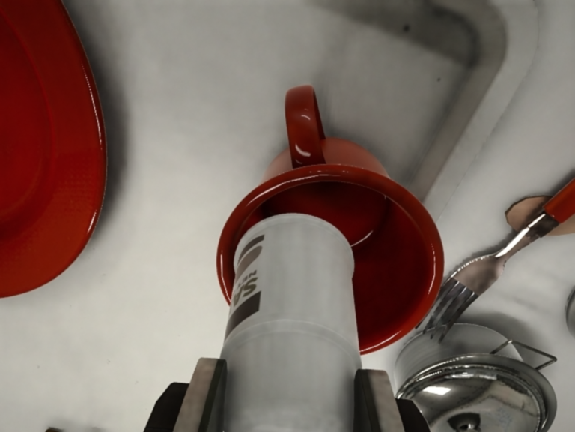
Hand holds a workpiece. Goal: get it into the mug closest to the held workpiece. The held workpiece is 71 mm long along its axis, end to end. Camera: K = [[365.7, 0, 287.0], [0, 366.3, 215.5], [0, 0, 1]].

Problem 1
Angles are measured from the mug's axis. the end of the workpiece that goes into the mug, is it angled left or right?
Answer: left
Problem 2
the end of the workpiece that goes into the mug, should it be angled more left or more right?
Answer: right
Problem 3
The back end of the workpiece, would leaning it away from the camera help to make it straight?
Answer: No
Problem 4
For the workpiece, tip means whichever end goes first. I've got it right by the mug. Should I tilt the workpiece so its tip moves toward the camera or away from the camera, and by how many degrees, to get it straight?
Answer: Tip away from the camera, 5°
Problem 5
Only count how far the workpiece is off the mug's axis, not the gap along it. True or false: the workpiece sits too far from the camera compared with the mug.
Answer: False
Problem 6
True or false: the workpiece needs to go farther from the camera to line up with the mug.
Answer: True
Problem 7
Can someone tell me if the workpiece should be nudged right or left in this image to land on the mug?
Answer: It should be nudged right.
